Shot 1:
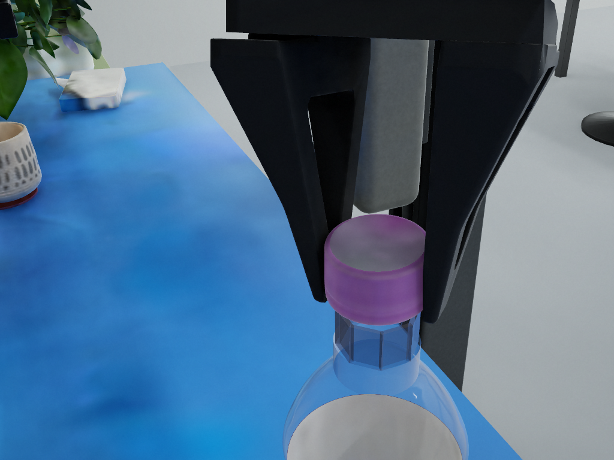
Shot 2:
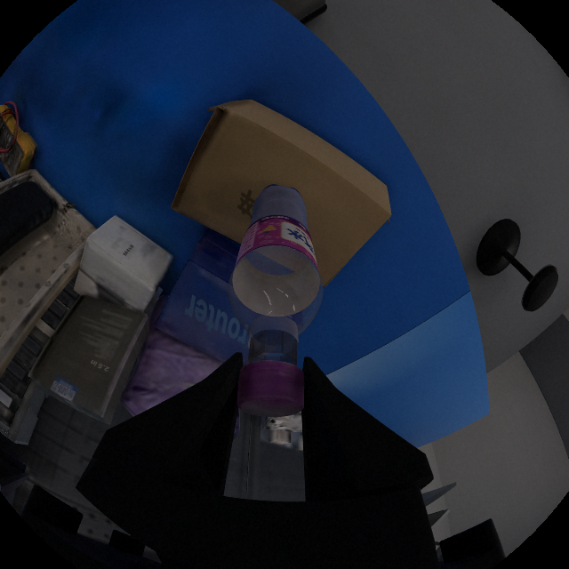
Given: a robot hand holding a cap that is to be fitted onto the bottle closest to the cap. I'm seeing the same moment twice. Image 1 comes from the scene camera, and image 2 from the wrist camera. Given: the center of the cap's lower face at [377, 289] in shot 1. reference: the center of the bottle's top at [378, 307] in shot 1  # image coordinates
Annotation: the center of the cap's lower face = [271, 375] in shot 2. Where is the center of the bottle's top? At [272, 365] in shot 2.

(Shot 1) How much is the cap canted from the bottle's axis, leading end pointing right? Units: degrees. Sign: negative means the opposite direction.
2
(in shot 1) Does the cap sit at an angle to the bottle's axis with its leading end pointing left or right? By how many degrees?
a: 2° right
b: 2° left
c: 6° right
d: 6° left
a
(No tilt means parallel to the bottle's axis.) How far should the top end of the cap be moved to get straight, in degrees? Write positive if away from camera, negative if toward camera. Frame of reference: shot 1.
+5°
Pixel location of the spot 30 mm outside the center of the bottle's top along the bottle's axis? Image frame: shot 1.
[381, 216]
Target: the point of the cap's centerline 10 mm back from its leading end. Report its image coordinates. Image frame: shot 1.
[377, 262]
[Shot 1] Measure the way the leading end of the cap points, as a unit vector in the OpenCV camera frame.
[0.07, 0.82, 0.57]
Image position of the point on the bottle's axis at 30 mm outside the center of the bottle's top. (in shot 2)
[270, 423]
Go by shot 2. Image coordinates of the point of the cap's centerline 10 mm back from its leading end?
[270, 394]
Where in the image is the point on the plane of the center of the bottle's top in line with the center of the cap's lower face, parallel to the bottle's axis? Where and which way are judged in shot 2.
[272, 364]
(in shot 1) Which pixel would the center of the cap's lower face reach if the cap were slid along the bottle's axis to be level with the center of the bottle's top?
[377, 306]
